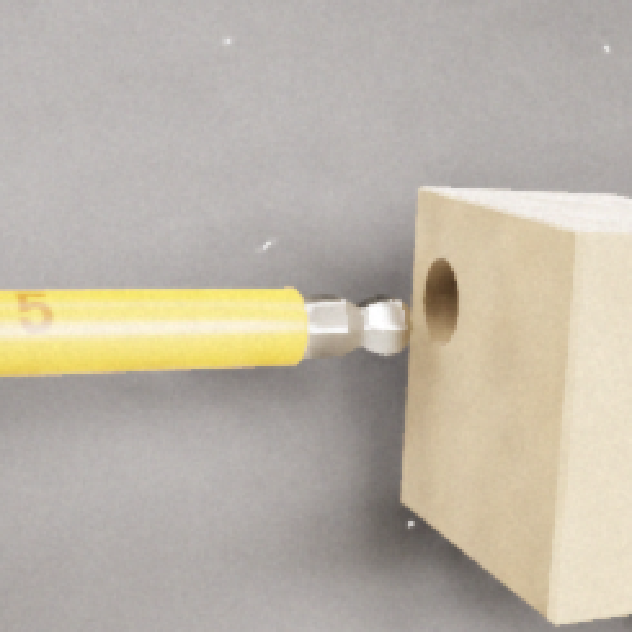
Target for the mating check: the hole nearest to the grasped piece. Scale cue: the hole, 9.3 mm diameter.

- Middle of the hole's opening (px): (440, 301)
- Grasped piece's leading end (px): (403, 324)
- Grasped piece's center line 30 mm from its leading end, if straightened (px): (98, 328)
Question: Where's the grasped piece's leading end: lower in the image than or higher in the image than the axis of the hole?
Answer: Lower
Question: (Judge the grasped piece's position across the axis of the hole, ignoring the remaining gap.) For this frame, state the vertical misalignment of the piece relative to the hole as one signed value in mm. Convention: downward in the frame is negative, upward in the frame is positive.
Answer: -2.3 mm
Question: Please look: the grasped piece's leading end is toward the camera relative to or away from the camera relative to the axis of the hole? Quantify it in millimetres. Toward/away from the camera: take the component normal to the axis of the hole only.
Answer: Away, 4.2 mm
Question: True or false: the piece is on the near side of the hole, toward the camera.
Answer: False
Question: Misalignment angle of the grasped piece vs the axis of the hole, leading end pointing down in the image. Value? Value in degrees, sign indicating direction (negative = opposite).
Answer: -0.6
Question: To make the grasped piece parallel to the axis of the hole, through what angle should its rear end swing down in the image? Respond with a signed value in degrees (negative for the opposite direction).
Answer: -0.6
